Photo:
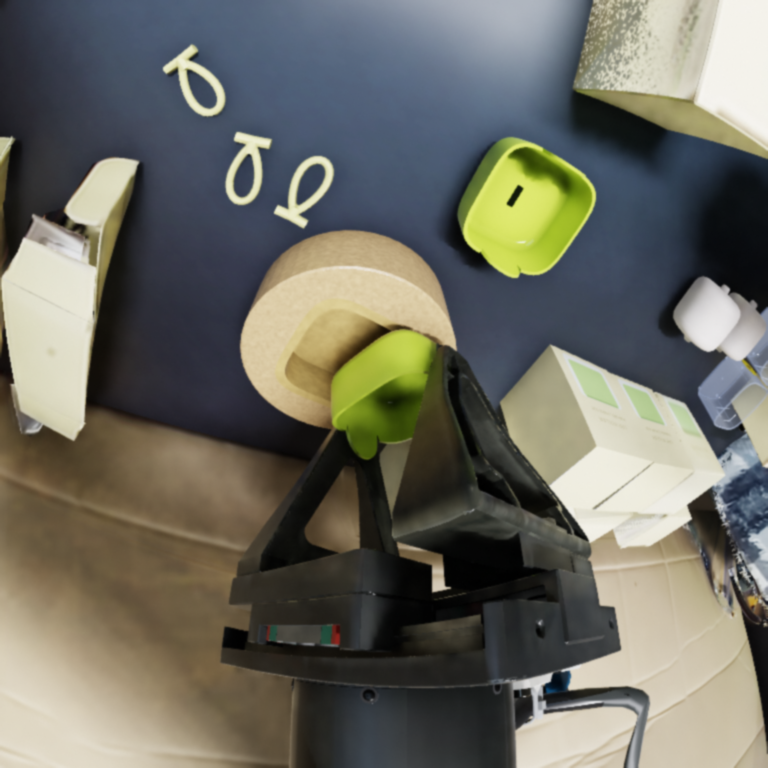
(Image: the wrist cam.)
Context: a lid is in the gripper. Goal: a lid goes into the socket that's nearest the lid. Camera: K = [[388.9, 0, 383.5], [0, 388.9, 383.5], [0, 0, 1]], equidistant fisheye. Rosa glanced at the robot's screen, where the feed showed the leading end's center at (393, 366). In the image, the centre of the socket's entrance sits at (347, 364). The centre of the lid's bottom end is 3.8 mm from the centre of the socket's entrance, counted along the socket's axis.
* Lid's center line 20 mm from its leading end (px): (402, 409)
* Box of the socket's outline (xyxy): [284, 308, 413, 408]
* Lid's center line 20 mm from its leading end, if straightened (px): (396, 403)
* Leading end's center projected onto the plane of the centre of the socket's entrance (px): (393, 359)

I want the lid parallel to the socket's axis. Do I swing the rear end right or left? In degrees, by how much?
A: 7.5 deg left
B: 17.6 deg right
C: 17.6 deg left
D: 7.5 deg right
A

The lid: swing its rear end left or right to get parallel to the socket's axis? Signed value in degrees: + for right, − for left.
-7.5

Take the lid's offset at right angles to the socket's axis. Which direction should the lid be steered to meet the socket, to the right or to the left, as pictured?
It should be steered to the left.

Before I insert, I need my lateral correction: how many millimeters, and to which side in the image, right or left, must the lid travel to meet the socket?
18.5 mm, left

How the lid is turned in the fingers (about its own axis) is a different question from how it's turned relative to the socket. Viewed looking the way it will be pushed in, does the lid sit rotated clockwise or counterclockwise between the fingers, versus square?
clockwise

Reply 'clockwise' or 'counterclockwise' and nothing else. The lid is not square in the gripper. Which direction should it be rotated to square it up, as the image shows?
counterclockwise

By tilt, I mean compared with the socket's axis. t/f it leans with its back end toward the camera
false

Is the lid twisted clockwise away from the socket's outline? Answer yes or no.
Yes

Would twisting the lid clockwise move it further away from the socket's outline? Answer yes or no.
Yes

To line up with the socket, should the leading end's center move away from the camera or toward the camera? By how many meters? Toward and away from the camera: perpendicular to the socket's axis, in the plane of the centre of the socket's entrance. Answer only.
0.0024 m away

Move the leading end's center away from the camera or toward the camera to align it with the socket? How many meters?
0.0024 m away
